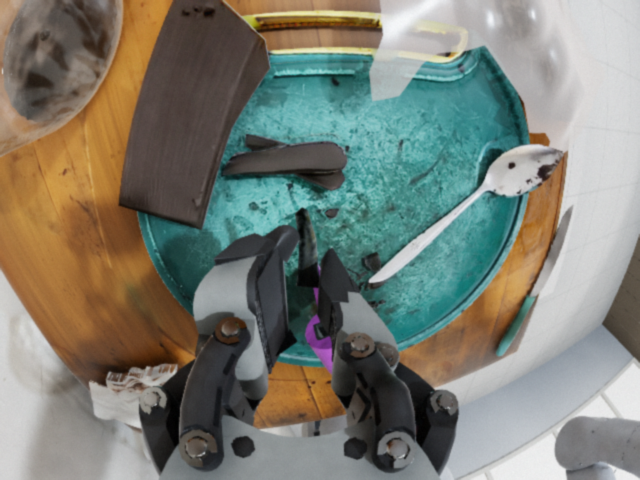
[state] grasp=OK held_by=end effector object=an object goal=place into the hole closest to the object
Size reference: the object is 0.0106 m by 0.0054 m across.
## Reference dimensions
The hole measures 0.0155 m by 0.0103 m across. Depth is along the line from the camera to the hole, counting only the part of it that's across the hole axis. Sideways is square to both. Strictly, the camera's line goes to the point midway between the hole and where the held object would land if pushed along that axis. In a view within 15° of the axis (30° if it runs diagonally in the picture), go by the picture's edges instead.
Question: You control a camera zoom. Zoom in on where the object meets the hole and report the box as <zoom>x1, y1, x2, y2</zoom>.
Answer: <zoom>220, 220, 370, 370</zoom>
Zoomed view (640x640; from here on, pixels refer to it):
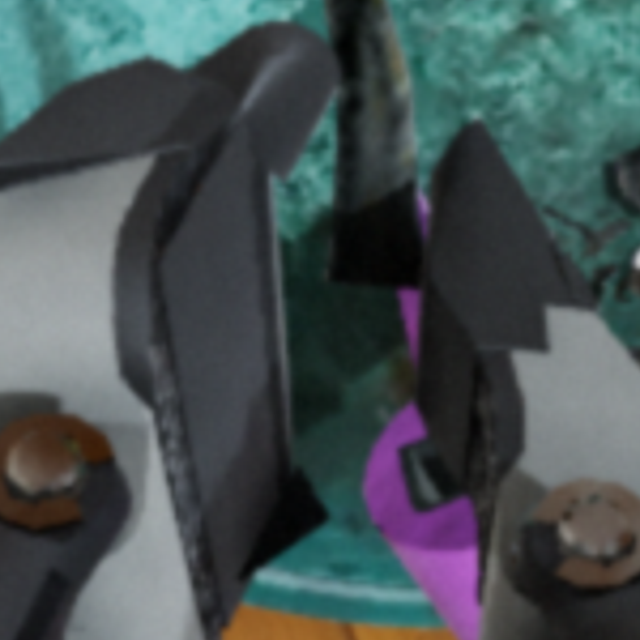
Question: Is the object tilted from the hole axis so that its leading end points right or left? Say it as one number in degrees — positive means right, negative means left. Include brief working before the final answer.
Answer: Leading end at (375, 276)
30 mm back along its center line: (360, 43)
If it were straight, that would be at (252, 53)
The difference has a component of 98.7 px right
At about 10.47 px/mm, that's 98.7 / 10.47 = 9.4 mm
Its back end leans asin(9.4 / 30) = 18° that way, so its leading end points left
Final answer: -18
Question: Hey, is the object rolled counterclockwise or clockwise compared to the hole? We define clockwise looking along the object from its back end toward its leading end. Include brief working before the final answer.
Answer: Across its leading end, its midline runs from (327, 274) to (424, 278)
Matched to the hole, that would run from (327, 283) to (423, 269)
So it's rolled about 16° clockwise
Final answer: clockwise
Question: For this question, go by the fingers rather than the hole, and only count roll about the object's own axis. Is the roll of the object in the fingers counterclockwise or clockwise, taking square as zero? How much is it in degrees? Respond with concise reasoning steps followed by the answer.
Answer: Across its leading end, its midline runs from (327, 274) to (424, 278)
Square in the fingers, that would run from (327, 277) to (424, 275)
So it's rolled about 6° clockwise
Final answer: clockwise, 6°
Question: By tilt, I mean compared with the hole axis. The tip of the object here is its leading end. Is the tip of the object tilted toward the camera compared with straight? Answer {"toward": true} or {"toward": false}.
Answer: {"toward": false}
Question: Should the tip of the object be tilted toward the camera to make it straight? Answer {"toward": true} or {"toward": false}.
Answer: {"toward": true}
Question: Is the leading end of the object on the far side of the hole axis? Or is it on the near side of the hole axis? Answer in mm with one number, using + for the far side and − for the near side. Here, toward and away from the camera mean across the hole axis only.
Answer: 0.4
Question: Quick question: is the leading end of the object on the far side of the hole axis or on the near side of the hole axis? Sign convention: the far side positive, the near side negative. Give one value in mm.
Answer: 0.4
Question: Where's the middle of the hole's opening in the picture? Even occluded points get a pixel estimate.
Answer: (474, 453)
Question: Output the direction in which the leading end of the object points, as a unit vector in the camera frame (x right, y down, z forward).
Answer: [0.02, 0.82, 0.57]
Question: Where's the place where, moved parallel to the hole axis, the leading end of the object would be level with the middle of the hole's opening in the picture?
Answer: (475, 450)
